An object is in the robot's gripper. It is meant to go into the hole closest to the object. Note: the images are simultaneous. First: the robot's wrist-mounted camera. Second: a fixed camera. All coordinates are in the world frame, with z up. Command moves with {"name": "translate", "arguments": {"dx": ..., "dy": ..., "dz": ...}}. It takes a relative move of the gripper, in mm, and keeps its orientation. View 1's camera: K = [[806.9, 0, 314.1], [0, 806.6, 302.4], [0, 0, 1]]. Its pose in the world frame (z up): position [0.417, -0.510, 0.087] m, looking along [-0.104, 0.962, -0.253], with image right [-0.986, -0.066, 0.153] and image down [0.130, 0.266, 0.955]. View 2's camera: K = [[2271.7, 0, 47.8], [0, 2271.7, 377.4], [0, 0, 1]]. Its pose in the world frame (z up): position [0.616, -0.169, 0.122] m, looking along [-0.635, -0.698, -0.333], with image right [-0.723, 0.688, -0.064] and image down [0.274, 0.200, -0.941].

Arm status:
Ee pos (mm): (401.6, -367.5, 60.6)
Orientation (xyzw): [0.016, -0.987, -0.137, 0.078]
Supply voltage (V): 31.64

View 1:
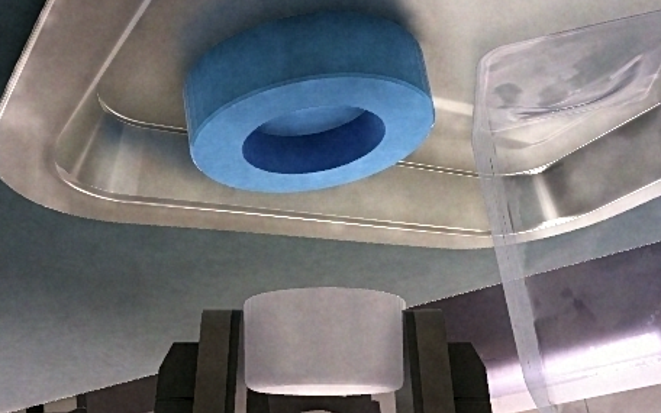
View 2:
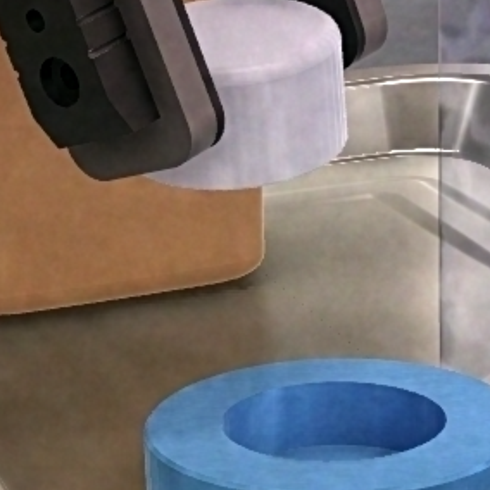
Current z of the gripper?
60.6 mm
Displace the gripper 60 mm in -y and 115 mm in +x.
{"name": "translate", "arguments": {"dx": 115.0, "dy": -60.0, "dz": 0.0}}
